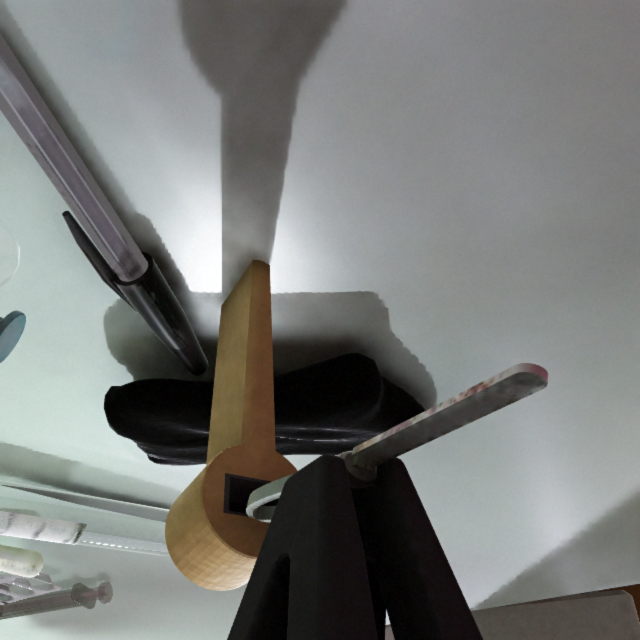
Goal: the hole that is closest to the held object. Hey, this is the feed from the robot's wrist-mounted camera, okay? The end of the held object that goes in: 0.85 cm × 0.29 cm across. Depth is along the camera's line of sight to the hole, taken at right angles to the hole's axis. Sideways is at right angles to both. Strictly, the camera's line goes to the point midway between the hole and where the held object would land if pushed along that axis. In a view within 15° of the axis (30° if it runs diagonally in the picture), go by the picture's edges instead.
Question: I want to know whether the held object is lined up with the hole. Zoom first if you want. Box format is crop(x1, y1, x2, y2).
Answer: crop(150, 450, 310, 610)
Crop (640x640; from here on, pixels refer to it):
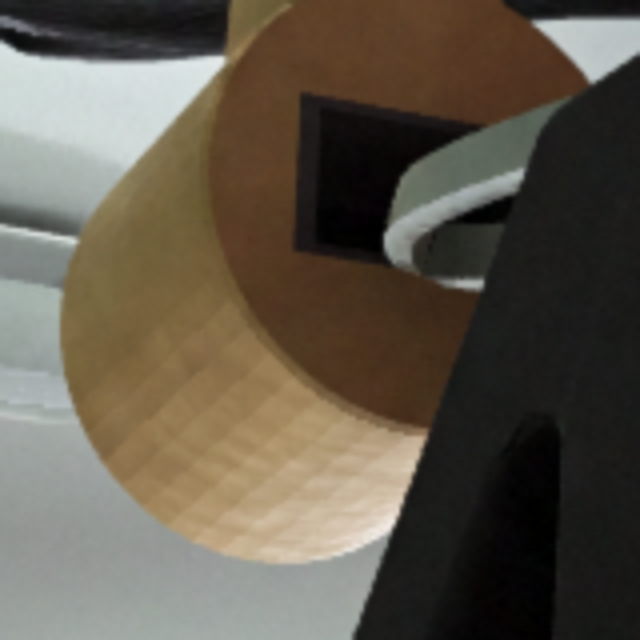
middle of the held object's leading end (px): (429, 248)
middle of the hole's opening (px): (432, 193)
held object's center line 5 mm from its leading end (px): (468, 230)
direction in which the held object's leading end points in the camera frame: [-0.45, 0.39, 0.80]
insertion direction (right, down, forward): [-0.47, 0.54, 0.70]
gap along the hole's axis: 5.8 mm
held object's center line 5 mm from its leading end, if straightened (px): (471, 212)
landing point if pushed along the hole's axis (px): (384, 288)

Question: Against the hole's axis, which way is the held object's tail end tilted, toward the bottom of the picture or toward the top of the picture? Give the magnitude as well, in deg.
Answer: 6° down

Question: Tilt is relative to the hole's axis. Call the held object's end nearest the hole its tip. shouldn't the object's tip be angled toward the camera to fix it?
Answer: yes

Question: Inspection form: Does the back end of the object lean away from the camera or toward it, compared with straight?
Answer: The back end leans 8° toward the camera.

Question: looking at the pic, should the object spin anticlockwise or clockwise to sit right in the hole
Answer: anticlockwise

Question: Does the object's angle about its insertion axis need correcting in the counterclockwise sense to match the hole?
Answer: Yes.

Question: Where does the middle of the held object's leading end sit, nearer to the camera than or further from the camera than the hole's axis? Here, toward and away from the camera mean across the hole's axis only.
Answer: nearer

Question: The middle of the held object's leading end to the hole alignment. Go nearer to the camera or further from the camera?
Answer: further
